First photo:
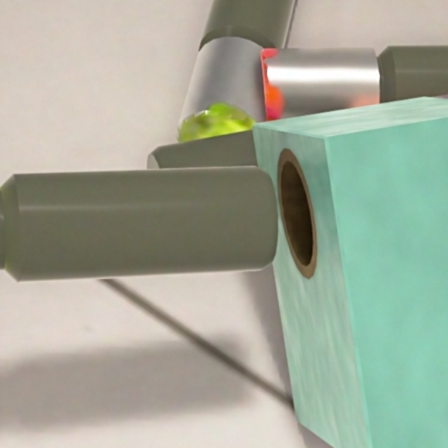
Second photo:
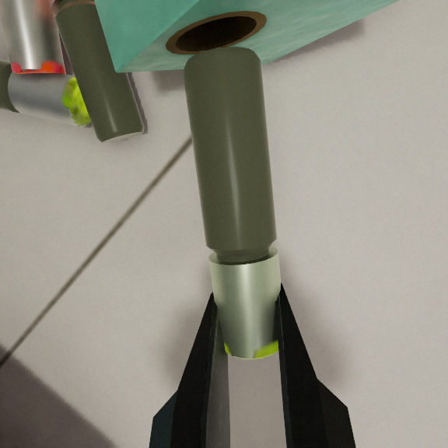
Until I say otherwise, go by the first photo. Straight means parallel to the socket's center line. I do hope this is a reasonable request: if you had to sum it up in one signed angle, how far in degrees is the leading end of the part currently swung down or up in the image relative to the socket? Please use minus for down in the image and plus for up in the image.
-7°
